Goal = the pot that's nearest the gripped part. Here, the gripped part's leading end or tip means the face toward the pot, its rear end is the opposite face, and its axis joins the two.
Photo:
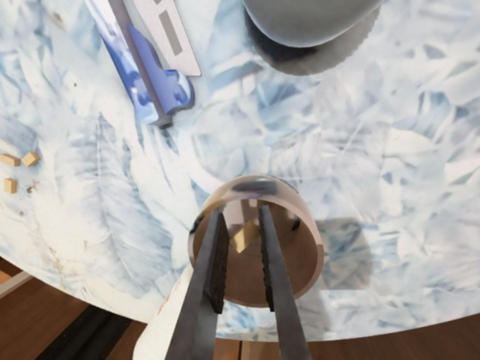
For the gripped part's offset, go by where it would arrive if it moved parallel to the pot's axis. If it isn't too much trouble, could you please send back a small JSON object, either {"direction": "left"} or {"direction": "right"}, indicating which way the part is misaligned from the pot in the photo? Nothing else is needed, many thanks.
{"direction": "left"}
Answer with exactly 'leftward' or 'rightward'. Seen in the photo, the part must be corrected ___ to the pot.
rightward
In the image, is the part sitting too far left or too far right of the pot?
Left
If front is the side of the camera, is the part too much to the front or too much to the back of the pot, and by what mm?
Too much to the front, 20.7 mm.
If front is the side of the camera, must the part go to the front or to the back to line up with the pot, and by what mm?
To the back, 20.7 mm.
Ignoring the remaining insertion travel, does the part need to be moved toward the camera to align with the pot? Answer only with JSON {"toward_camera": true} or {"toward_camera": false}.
{"toward_camera": false}
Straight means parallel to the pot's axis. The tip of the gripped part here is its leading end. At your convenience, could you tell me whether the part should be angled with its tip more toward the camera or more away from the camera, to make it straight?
Toward
